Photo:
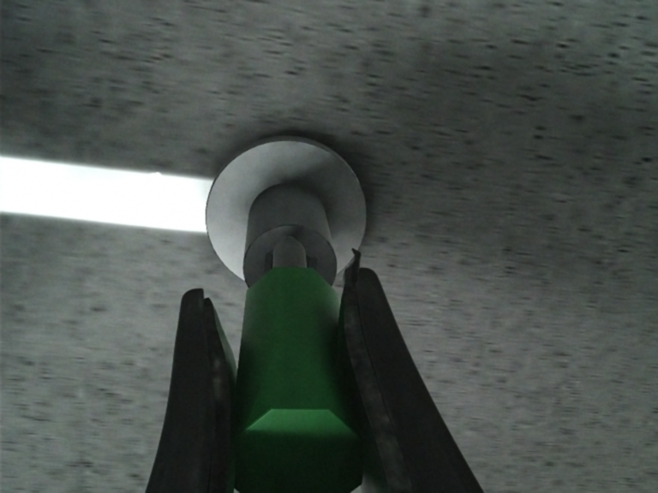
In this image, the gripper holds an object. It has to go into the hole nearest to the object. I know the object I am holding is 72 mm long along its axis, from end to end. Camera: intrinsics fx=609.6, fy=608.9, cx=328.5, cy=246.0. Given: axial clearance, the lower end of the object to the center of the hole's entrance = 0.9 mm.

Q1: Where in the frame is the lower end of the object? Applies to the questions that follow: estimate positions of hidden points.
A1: (288, 242)
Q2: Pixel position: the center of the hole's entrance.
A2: (290, 268)
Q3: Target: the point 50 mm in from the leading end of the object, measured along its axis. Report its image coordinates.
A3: (293, 362)
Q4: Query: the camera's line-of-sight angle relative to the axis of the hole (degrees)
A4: 24°
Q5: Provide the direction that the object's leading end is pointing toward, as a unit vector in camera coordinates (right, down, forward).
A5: [-0.08, -0.37, 0.93]
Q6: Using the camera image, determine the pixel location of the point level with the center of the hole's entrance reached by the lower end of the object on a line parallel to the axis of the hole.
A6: (288, 240)
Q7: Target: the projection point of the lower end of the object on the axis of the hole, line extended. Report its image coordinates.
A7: (290, 270)
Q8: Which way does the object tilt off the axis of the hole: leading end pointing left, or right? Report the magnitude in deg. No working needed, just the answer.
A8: right, 1°
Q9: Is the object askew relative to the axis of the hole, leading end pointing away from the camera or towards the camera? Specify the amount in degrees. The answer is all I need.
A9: 0°
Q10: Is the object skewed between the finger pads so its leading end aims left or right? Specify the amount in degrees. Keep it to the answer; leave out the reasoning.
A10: right, 1°
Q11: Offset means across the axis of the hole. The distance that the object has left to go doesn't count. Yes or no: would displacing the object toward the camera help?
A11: No
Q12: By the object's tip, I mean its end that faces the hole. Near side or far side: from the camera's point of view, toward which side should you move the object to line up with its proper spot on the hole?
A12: Far side
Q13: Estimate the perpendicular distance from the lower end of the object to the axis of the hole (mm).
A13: 7.1 mm
